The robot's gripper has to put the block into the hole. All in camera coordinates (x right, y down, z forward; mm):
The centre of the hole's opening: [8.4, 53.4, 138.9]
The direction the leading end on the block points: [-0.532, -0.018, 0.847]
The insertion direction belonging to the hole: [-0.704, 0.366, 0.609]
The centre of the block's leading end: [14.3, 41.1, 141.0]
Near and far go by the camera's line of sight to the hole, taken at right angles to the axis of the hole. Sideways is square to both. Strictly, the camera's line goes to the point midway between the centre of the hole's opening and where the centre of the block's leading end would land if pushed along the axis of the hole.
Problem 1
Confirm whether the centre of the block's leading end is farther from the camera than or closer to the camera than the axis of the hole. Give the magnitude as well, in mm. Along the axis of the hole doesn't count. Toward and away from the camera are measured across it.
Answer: farther, 4.2 mm
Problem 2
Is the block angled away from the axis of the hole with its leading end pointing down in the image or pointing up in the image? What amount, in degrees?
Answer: up, 24 degrees
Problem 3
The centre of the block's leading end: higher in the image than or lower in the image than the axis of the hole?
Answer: higher
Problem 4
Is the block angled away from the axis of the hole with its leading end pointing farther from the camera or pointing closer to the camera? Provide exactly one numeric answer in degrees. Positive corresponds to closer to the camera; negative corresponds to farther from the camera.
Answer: -16
